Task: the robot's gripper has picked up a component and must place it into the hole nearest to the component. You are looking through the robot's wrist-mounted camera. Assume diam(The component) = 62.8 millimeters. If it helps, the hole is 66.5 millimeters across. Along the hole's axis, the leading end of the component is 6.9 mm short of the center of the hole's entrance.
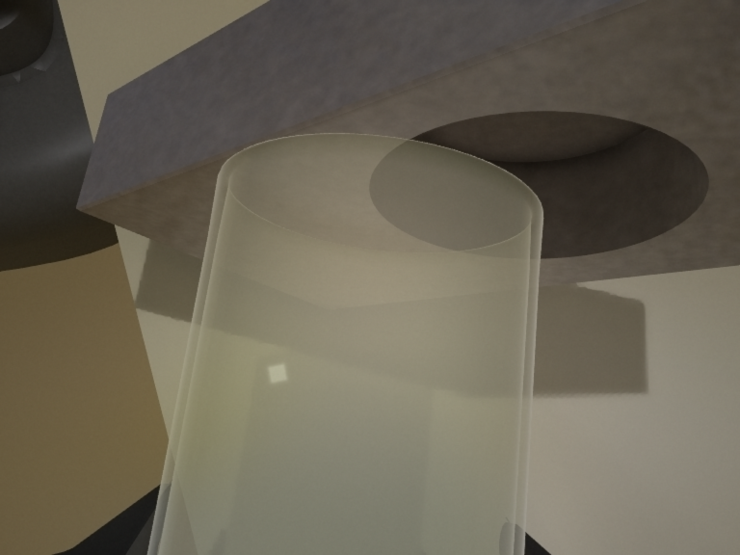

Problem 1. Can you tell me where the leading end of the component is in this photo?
(379, 207)

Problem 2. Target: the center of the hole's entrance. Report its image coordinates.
(527, 202)

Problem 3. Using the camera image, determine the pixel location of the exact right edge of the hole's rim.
(695, 211)

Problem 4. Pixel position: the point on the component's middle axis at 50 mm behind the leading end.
(347, 469)

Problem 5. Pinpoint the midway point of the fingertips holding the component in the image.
(337, 507)

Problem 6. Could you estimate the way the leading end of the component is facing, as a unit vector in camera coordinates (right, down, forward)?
[0.12, -0.96, 0.23]

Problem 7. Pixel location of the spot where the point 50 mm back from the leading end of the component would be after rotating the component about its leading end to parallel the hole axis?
(349, 470)

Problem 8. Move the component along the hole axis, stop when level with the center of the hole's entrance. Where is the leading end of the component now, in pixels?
(382, 176)

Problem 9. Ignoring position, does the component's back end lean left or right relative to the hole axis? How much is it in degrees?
Left, 1 degree

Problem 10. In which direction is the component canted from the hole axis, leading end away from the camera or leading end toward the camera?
Toward

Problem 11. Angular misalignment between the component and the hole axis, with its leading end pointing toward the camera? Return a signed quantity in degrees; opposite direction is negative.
4

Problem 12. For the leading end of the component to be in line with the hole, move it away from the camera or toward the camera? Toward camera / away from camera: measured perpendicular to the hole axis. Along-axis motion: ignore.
Away

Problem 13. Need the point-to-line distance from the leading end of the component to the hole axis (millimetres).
31 mm
